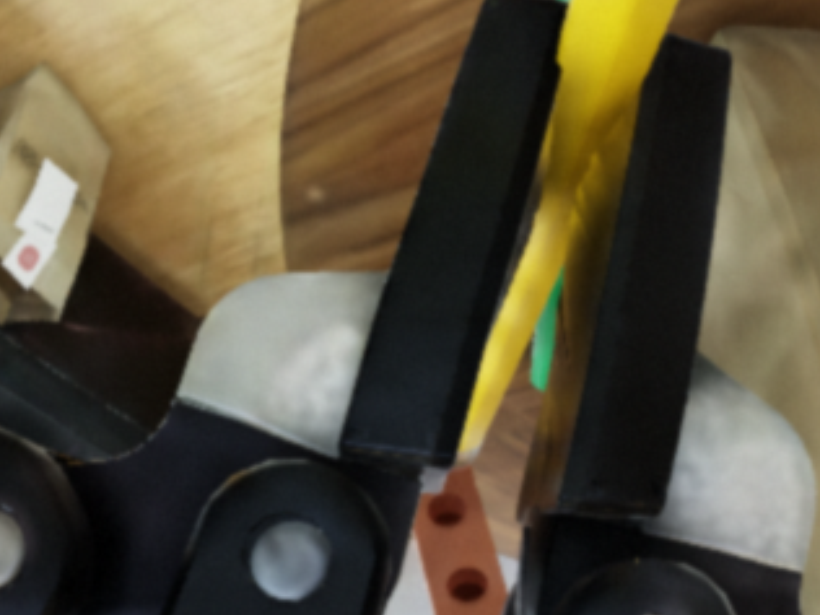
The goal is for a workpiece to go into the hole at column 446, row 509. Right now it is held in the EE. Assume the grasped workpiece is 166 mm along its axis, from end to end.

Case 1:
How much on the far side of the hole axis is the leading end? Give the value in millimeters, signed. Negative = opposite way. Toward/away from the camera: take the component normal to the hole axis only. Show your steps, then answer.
Leading end at (454, 458), hole at (446, 509)
Gap along the axis ≈ 11.3 mm
Pushed straight in, it lands at (456, 480)
Its miss has a component of 27.9 px to the far side
Scale that way ≈ 4.25 px/mm
Offset = 27.9 / 4.25 = 6.6 mm
Final answer: +6.6
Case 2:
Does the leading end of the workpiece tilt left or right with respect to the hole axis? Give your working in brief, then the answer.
Leading end at (454, 458)
50 mm back along its center line: (484, 378)
If it were straight, that would be at (445, 320)
The difference has a component of 33.2 px right
At about 6.55 px/mm, that's 33.2 / 6.55 = 5.1 mm
Its rear end leans asin(5.1 / 50) = 6° that way, so its leading end points left
Final answer: Left
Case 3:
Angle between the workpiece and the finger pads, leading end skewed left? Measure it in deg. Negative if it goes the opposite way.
0
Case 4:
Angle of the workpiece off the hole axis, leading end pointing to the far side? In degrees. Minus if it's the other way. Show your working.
Leading end at (454, 458)
50 mm back along its center line: (484, 378)
If it were straight, that would be at (445, 320)
The difference has a component of 56.4 px to the near side
At about 5.51 px/mm, that's 56.4 / 5.51 = 10.2 mm
Its rear end leans asin(10.2 / 50) = 12° that way, so its leading end points to the far side
Final answer: +12
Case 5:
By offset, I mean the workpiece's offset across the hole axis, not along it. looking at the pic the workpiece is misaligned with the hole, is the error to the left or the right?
to the right
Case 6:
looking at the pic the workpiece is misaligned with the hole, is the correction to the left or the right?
to the left
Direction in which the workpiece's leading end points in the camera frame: [-0.07, 0.41, 0.91]
